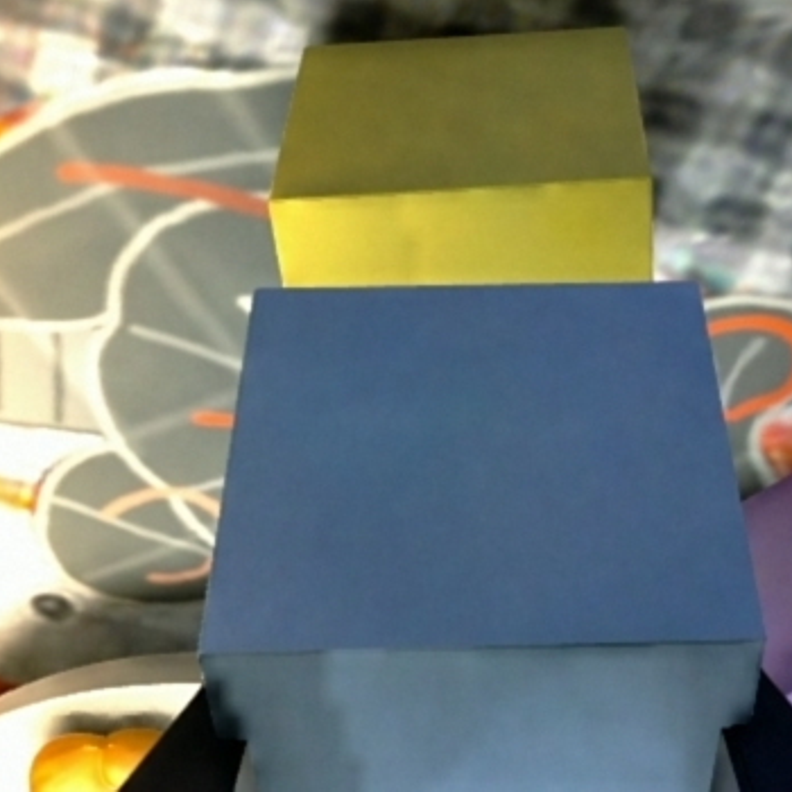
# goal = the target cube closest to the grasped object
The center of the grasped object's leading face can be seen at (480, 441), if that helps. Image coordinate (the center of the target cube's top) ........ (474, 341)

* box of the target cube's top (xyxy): [264, 174, 657, 486]
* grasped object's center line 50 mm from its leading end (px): (485, 735)
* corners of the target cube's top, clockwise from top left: (264, 198), (654, 174), (657, 466), (318, 486)
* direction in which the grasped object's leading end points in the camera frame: [-0.04, -0.67, 0.74]
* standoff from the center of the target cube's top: 37.7 mm
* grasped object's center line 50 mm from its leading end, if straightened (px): (478, 709)
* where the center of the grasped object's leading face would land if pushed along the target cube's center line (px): (481, 296)
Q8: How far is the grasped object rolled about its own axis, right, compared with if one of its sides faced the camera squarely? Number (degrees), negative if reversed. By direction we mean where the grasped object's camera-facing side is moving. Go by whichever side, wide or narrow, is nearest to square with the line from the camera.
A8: 0.0
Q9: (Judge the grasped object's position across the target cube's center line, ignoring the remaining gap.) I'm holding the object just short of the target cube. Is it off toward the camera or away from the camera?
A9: It's off toward the camera.
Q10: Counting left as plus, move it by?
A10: 1.1 mm
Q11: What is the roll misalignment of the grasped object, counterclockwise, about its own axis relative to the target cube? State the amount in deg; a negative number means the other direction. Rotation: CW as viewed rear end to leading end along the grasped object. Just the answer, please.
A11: -3.8
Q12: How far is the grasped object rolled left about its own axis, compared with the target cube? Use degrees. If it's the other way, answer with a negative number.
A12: -3.8
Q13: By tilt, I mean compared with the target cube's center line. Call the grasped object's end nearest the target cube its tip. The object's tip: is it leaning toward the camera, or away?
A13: toward
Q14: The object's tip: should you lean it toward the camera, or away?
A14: away
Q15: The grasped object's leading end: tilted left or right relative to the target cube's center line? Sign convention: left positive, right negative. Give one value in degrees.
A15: 1.1
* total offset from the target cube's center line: 9.4 mm
